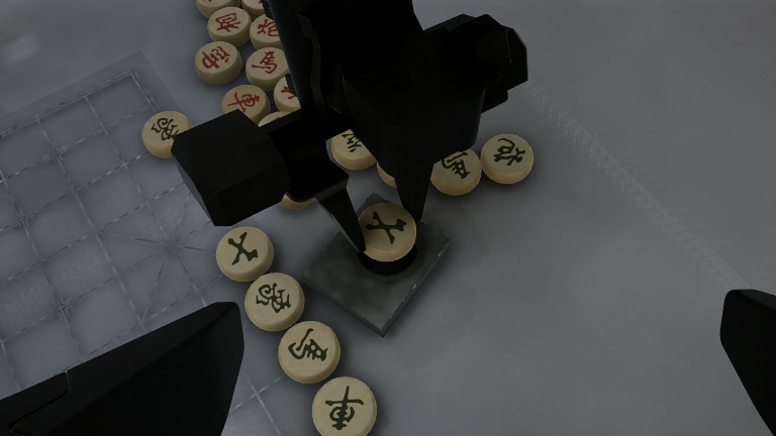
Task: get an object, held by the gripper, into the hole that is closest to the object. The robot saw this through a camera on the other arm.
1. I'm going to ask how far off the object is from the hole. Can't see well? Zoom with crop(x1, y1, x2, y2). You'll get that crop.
crop(330, 170, 460, 300)
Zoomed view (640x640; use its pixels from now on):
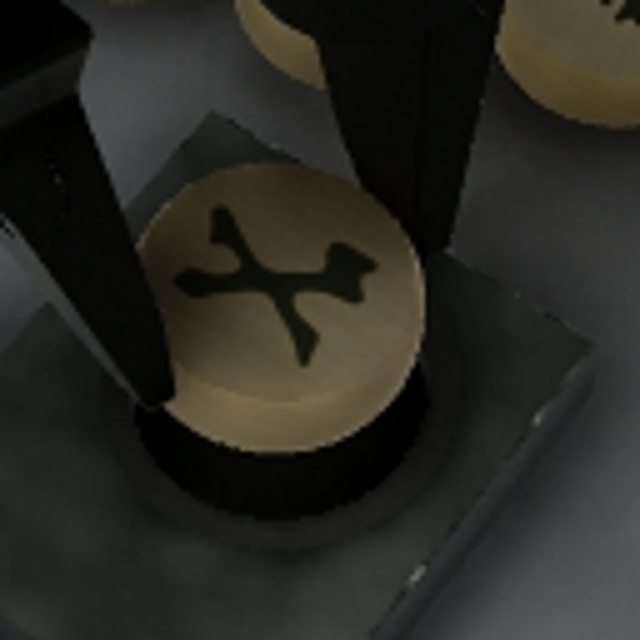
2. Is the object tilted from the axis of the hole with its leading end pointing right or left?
left
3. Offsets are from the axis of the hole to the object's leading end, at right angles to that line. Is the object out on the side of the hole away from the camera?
No
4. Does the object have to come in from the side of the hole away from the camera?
No
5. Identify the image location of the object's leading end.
(271, 332)
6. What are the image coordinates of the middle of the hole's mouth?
(279, 383)
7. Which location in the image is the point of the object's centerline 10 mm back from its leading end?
(276, 292)
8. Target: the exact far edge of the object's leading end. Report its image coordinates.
(259, 211)
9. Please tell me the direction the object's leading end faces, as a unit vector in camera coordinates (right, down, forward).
[-0.06, 0.51, 0.86]
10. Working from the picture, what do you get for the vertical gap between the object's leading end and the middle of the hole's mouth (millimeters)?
17.9 mm
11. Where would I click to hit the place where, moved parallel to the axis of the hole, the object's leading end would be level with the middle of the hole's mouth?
(278, 395)
